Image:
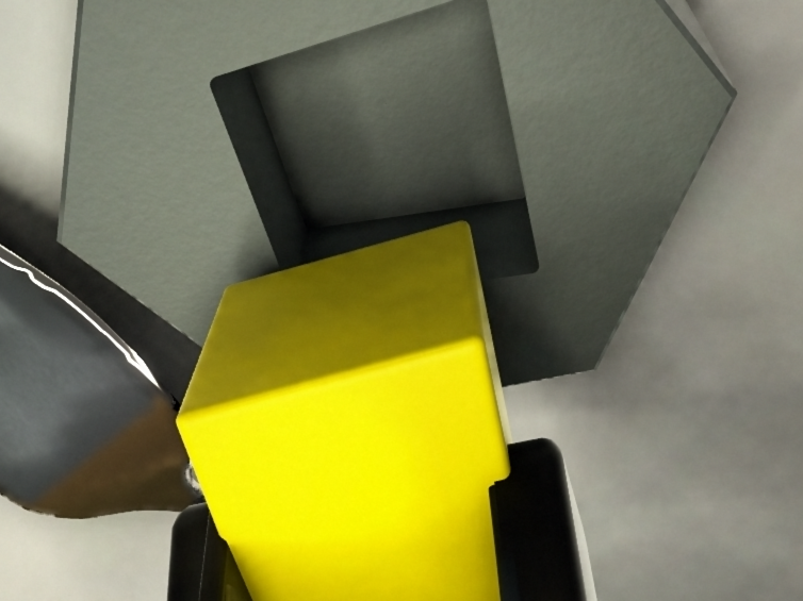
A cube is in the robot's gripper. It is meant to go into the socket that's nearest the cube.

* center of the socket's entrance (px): [382, 173]
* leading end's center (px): [375, 368]
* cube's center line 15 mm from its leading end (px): [370, 437]
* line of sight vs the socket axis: 28 deg
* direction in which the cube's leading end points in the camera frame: [-0.02, -0.50, 0.86]
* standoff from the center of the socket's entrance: 6.1 mm
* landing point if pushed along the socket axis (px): [376, 336]
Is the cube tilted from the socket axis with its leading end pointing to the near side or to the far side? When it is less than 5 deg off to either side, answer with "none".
far side
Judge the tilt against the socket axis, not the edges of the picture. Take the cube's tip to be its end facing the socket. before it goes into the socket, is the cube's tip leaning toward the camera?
no
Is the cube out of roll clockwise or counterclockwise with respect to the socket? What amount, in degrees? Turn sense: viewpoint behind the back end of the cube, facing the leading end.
clockwise, 2 deg
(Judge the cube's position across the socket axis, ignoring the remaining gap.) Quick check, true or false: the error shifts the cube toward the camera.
False
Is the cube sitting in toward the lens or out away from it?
out
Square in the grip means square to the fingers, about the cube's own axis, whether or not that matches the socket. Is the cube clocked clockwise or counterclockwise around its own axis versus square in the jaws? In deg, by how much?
clockwise, 3 deg
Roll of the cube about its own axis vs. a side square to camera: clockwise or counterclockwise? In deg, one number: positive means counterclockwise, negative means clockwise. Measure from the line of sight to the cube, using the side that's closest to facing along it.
17
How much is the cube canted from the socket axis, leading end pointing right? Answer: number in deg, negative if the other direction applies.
0
